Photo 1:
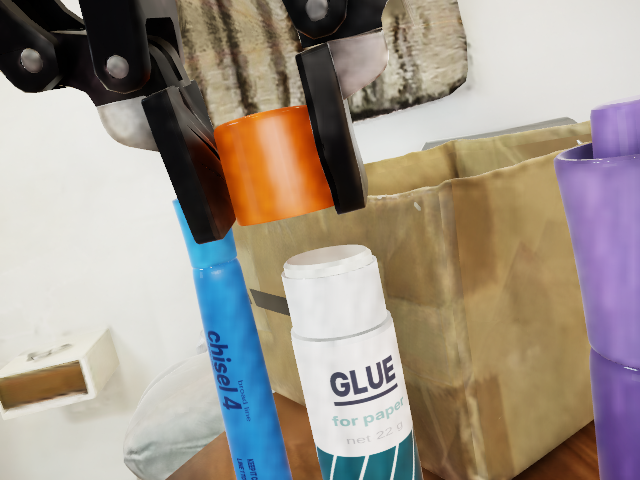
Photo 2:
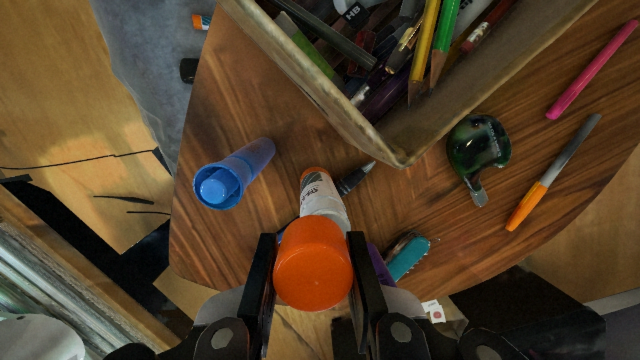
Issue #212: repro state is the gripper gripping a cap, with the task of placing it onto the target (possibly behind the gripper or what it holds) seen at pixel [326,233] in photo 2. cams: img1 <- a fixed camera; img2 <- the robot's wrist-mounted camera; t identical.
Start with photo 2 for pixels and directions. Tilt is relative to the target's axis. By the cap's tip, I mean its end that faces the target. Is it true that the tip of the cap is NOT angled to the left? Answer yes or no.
yes
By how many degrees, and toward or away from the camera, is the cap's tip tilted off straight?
1.9 degrees, away from the camera.
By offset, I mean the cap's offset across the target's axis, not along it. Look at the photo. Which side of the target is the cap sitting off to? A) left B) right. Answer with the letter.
A
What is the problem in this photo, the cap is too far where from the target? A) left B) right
A
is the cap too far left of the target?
yes
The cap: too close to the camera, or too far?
Too close
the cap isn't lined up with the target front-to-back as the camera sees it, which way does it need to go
back, away from the camera
